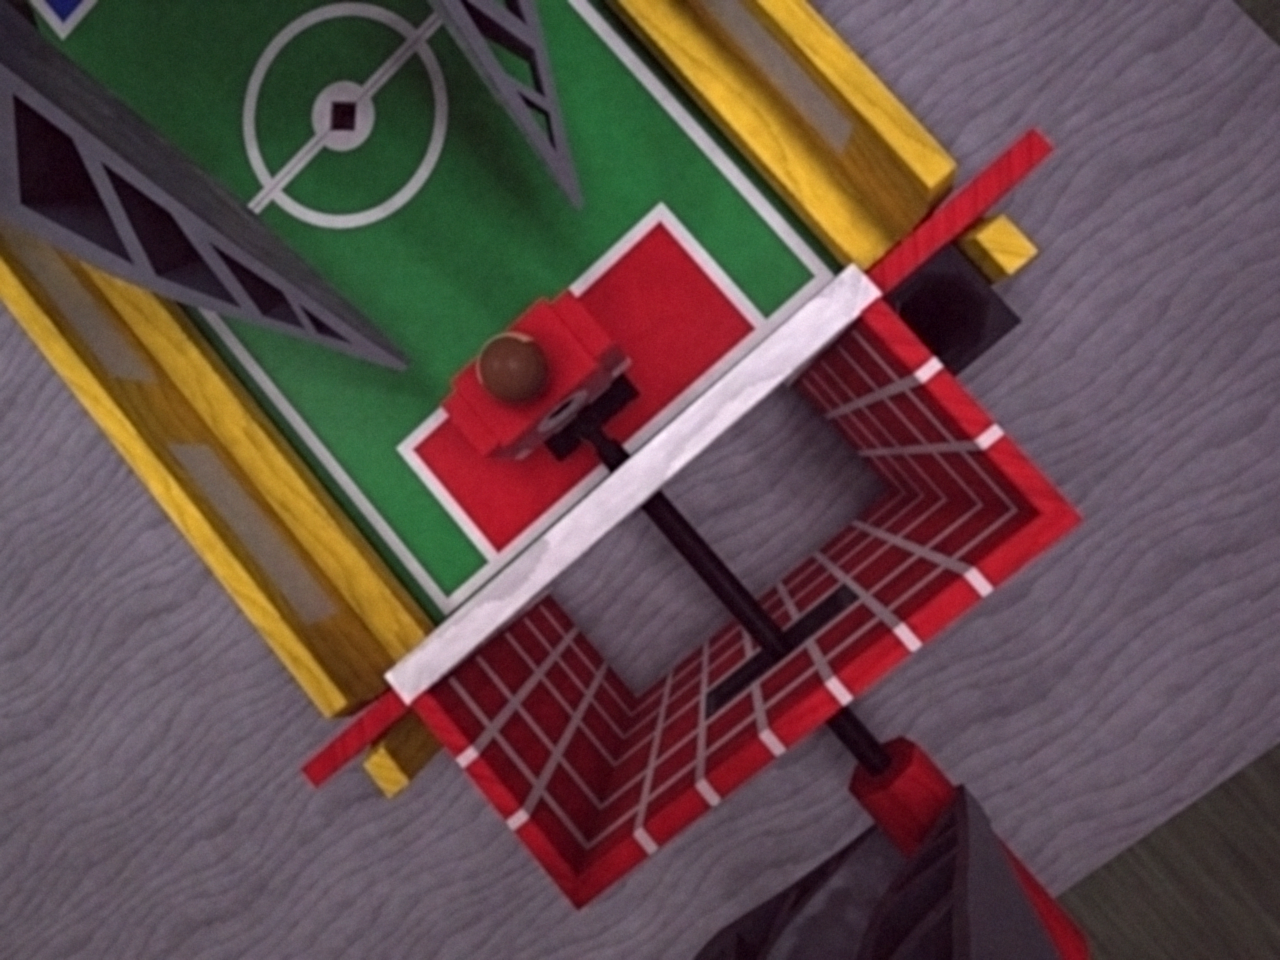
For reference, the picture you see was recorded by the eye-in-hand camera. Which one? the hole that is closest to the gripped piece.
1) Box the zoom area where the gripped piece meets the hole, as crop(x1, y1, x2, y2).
crop(530, 350, 650, 470)
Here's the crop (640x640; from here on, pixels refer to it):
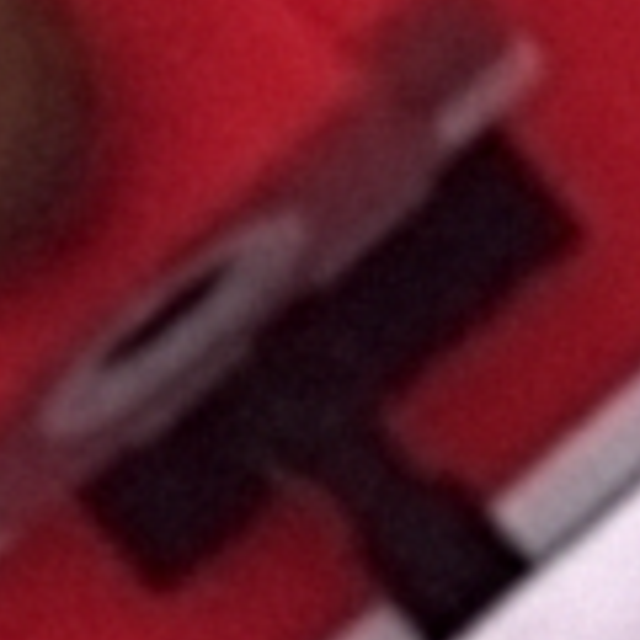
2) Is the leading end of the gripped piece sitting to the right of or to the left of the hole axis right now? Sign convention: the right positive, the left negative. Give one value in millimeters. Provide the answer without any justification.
+1.8
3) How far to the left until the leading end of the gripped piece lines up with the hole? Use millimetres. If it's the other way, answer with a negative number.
+1.8
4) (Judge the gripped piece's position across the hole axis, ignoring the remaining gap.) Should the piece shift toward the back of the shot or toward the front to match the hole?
Toward the front
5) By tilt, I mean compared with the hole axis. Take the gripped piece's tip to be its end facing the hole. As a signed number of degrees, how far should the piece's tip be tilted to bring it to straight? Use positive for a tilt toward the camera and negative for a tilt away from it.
+4°
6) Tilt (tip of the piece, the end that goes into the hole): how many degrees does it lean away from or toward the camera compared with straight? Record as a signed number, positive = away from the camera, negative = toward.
4°
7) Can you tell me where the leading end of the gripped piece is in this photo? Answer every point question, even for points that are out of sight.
(259, 351)
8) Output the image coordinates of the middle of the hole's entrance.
(173, 326)
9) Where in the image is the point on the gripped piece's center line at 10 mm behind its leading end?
(435, 554)
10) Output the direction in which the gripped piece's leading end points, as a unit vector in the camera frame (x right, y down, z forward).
[-0.65, -0.75, 0.13]
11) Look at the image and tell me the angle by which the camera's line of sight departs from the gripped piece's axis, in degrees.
74°
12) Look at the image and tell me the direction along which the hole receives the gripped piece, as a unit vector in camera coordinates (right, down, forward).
[-0.65, -0.76, 0.05]
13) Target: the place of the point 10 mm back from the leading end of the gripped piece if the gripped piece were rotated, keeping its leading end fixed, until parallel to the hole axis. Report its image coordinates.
(436, 557)
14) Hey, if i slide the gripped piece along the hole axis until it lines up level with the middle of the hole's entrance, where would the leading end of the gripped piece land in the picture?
(219, 304)
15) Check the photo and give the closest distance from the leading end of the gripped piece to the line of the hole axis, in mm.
2.9 mm
